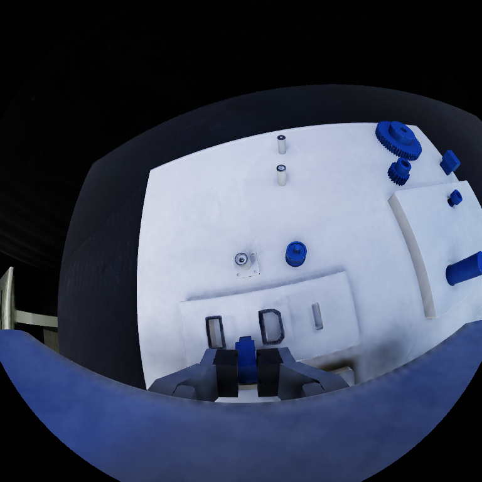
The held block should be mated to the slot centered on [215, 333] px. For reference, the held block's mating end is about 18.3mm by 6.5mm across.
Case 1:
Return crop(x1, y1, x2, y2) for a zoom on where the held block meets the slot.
crop(190, 280, 340, 430)
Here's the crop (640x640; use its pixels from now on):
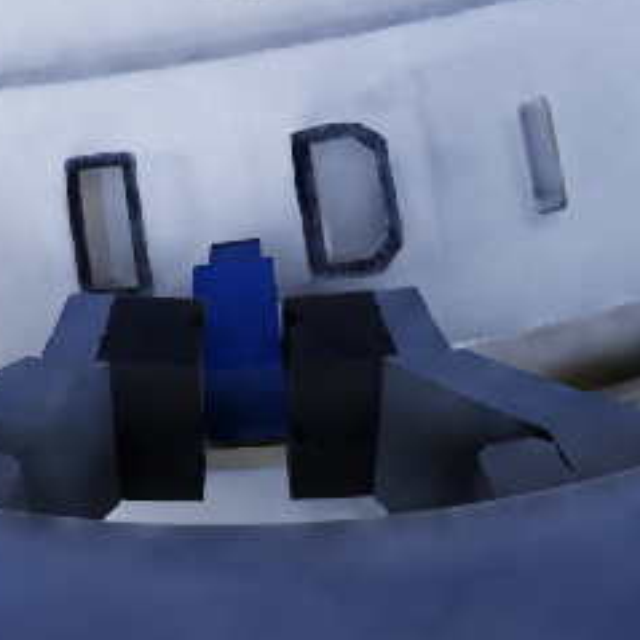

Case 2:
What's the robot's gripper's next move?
Swing the held block's rear end 10.6 degrees left and 13.8 degrees up in the image, pivoting on its leading end. Move the held block 23.3 mm left and 7.9 mm up in the image. Then push it straight in.

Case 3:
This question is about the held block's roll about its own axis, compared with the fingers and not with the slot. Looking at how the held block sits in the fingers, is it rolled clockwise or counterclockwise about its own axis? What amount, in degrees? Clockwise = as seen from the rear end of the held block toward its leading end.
7.3 degrees counterclockwise

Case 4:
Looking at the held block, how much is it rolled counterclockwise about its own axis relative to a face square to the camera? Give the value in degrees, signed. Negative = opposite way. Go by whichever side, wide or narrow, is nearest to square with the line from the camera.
+7.2
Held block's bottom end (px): [244, 300]
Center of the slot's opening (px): [106, 228]
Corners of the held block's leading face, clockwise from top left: [210, 243], [259, 237], [277, 353], [229, 359]
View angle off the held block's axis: 25.9 degrees
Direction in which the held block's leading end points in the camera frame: [0.03, 0.14, 0.99]
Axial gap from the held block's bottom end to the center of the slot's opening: 10.8 mm
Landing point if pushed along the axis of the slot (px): [258, 286]
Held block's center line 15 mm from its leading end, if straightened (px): [220, 326]
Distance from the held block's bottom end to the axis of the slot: 24.6 mm
